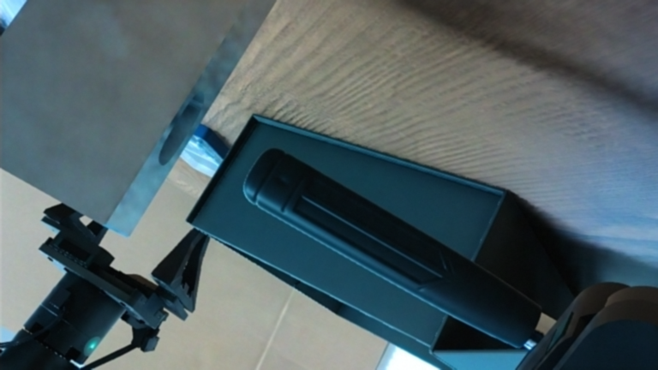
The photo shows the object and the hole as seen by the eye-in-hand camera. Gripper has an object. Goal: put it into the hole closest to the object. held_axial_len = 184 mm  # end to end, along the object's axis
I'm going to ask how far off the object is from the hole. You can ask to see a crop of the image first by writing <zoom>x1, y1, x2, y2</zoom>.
<zoom>100, 0, 450, 350</zoom>
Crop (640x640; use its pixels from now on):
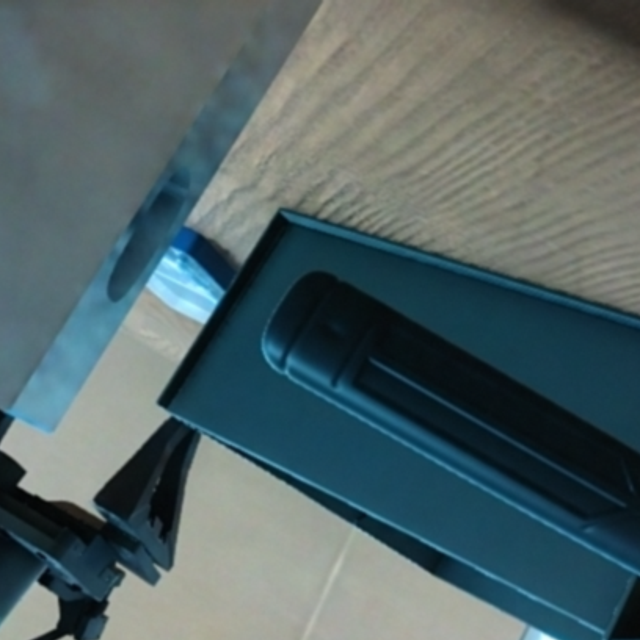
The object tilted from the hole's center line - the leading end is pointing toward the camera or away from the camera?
away
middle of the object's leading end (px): (280, 308)
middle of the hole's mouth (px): (150, 235)
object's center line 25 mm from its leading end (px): (429, 393)
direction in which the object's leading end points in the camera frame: [-0.86, -0.49, 0.12]
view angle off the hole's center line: 77.2°
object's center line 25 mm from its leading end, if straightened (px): (430, 392)
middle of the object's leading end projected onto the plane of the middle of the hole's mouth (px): (150, 235)
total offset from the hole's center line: 0.4 mm
